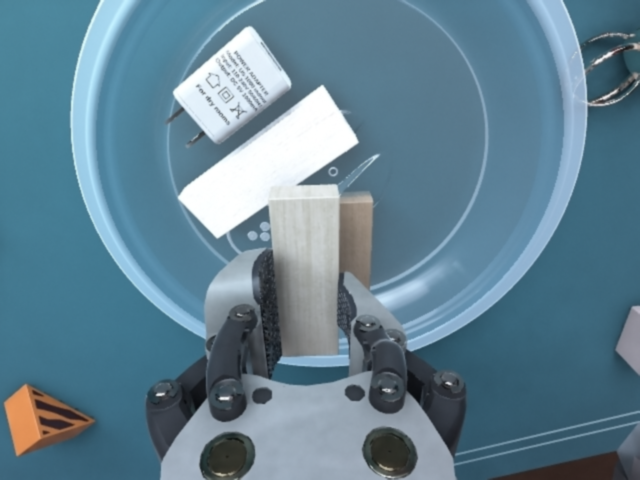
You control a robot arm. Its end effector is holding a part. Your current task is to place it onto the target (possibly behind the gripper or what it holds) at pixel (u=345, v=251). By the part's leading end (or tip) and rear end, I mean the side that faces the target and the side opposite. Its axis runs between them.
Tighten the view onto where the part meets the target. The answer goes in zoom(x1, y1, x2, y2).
zoom(170, 170, 410, 410)
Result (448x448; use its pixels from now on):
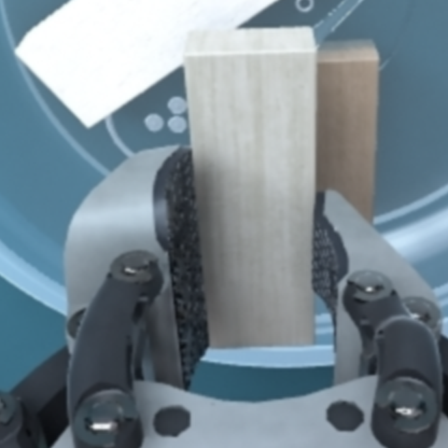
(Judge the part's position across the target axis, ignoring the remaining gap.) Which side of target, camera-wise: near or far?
Near.
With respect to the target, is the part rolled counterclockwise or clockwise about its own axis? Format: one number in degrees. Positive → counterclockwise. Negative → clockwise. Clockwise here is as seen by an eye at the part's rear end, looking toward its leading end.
-1
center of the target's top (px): (327, 152)
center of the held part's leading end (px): (256, 185)
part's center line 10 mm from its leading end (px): (256, 207)
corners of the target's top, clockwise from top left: (274, 61), (381, 57), (374, 231), (281, 235)
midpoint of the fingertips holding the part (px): (256, 208)
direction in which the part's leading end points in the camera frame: [-0.03, -0.49, 0.87]
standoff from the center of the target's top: 21 mm
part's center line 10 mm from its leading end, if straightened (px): (256, 207)
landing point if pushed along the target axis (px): (255, 145)
